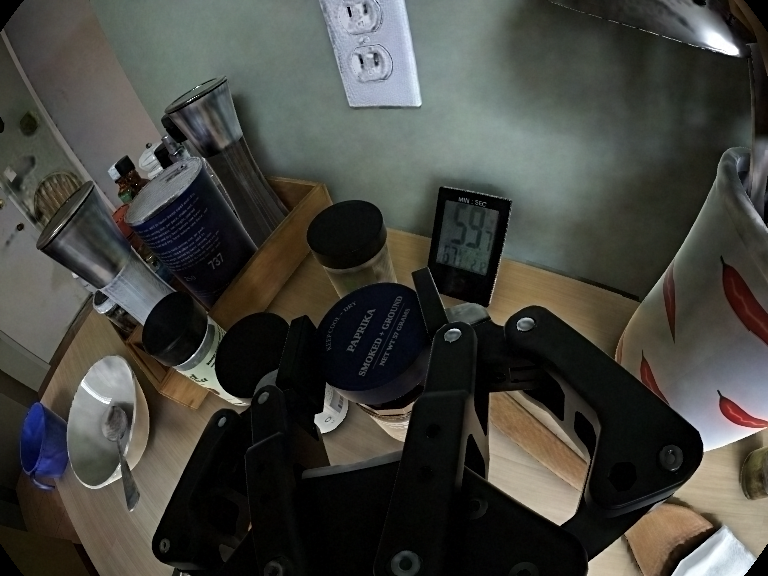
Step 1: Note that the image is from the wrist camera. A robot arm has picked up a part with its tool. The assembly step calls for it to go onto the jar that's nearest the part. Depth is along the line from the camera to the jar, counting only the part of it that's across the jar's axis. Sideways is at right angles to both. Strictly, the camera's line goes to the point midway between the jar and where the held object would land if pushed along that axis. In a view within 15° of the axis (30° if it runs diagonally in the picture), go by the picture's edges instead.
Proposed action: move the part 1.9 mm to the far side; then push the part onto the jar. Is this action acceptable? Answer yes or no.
No. That move goes the wrong way. Tilt the part's top 7.2 deg right and 10.7 deg to the near side, pivoting on its bottom. Move the part 1.9 mm to the near side. Then push it straight on.

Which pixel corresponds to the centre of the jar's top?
[388, 363]

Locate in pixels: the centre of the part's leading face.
[379, 348]

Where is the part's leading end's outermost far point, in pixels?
[362, 309]

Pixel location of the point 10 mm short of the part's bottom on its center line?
[369, 335]

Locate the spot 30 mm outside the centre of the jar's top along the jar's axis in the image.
[373, 332]

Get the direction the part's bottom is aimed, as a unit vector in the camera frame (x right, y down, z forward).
[0.37, 0.64, 0.68]

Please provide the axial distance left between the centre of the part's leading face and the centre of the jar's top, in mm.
13.5 mm

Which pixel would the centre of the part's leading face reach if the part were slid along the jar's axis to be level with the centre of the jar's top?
[385, 360]
